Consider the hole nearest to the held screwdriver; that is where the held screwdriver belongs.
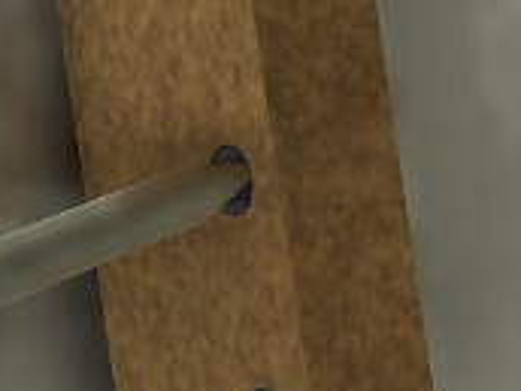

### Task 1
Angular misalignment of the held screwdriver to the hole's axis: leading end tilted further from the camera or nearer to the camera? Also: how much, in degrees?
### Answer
0 degrees
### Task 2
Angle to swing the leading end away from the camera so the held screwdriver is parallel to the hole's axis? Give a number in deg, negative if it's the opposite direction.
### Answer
0
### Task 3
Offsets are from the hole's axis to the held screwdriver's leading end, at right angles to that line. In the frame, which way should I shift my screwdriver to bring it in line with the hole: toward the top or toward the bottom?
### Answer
bottom
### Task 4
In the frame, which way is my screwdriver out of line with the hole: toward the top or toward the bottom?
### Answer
top
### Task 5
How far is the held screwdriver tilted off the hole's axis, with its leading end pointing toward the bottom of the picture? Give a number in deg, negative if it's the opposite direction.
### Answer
-11
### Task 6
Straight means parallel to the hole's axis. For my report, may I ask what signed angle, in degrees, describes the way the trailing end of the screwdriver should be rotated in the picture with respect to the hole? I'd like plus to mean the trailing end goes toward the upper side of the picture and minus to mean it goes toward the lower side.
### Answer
+11°
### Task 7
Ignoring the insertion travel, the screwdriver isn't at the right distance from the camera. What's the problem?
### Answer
It's too close to the camera.
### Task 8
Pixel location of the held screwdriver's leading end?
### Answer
(245, 172)
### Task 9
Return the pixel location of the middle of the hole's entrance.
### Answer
(230, 180)
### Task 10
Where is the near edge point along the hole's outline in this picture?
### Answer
(250, 177)
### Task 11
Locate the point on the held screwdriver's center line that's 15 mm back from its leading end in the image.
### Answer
(137, 217)
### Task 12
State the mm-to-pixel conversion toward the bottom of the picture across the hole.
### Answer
9.0
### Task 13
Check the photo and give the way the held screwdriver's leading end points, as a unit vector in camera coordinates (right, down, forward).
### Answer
[0.79, -0.31, 0.52]
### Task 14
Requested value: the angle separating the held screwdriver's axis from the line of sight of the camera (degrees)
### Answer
54
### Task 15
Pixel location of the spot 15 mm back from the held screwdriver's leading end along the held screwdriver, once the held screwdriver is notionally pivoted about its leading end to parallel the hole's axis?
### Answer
(130, 191)
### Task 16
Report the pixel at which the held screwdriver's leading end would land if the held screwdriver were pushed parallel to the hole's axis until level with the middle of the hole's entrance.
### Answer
(254, 171)
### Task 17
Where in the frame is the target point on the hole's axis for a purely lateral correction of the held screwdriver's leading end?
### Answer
(221, 182)
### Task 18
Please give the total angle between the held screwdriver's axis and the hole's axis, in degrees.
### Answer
11
